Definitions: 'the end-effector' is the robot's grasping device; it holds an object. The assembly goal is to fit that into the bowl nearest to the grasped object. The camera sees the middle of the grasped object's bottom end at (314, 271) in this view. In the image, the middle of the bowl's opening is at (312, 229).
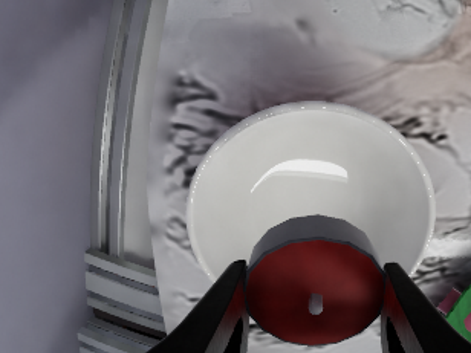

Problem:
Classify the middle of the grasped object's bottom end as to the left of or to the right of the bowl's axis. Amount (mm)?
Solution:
left, 0.8 mm
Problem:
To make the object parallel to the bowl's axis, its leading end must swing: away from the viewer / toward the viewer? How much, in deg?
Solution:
0 deg
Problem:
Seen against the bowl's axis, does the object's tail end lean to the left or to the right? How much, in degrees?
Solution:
left, 1 deg
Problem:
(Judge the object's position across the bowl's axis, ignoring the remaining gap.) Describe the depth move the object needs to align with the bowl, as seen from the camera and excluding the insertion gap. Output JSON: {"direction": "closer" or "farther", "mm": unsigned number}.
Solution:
{"direction": "farther", "mm": 13.8}
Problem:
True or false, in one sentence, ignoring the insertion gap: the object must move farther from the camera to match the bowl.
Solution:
True, it must move farther from the camera.
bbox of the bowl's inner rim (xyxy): [192, 110, 430, 320]
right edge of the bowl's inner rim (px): (430, 213)
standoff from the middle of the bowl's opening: 58.3 mm
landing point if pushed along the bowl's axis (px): (308, 202)
